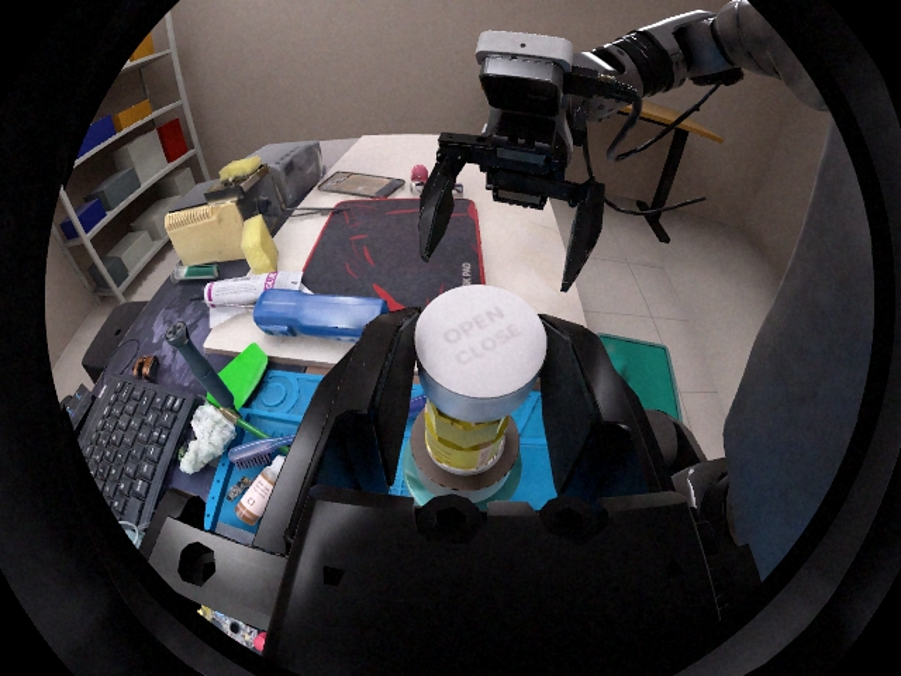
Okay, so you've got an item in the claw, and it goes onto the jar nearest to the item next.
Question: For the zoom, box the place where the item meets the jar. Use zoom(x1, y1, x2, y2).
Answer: zoom(350, 320, 570, 540)
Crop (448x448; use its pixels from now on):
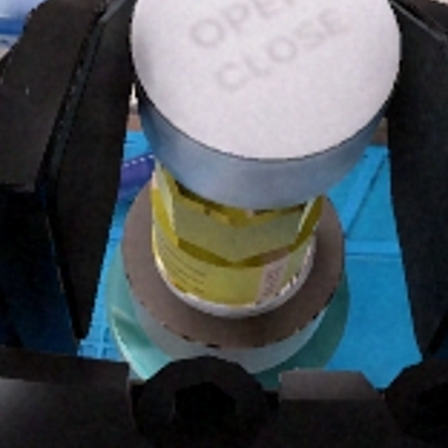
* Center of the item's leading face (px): [257, 96]
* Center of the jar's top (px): [241, 149]
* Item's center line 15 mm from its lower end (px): [265, 41]
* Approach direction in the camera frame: [-0.01, 0.65, 0.76]
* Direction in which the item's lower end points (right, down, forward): [0.00, 0.53, 0.85]
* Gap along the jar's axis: 22 mm
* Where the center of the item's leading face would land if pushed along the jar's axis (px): [248, 171]
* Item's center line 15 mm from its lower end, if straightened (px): [266, 26]
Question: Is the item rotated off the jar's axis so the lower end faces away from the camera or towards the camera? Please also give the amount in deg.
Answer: Away, 8.5°
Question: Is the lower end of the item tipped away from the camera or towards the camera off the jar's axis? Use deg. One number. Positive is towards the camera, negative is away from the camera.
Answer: -8.5
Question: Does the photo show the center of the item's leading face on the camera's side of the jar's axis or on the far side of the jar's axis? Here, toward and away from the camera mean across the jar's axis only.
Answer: Camera's side
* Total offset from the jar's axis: 5 mm
